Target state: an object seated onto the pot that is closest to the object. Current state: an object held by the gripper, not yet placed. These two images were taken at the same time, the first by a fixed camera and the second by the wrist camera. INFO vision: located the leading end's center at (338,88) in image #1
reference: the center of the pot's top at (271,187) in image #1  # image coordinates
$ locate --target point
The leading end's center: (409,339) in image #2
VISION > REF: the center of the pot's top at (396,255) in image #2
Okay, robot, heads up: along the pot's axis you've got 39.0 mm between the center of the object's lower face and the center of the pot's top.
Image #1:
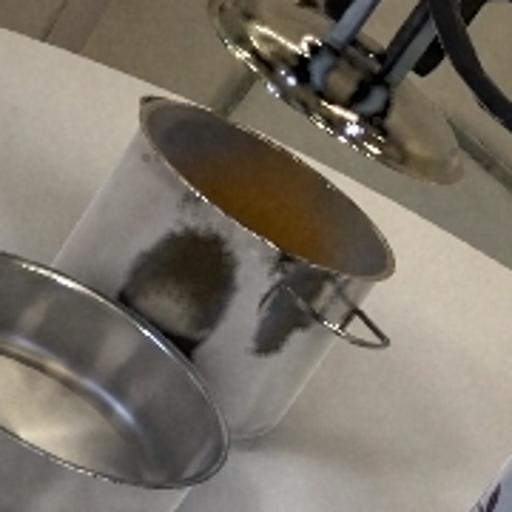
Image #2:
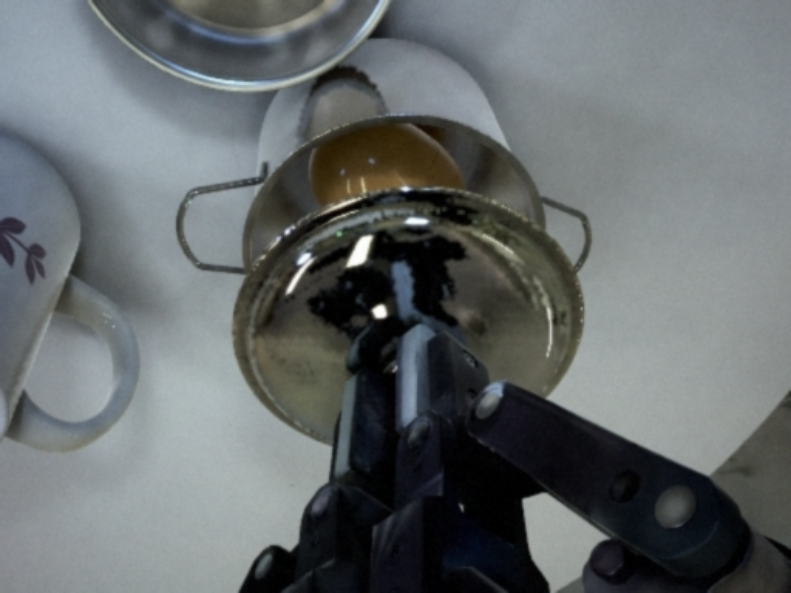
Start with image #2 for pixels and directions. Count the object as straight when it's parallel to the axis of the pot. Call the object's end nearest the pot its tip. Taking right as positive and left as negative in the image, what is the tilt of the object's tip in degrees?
2°
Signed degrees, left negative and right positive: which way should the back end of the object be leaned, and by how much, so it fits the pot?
+2°
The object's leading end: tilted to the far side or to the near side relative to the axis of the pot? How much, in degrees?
far side, 1°
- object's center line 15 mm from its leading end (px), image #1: (365,50)
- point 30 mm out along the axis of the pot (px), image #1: (322,111)
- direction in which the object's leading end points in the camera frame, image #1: [-0.57, 0.77, 0.27]
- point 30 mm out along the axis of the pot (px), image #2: (407,317)
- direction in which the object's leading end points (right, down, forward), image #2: [-0.06, -0.61, 0.79]
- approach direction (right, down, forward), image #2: [-0.10, -0.63, 0.77]
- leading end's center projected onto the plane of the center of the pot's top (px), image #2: (395,255)
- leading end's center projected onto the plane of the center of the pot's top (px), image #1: (272,188)
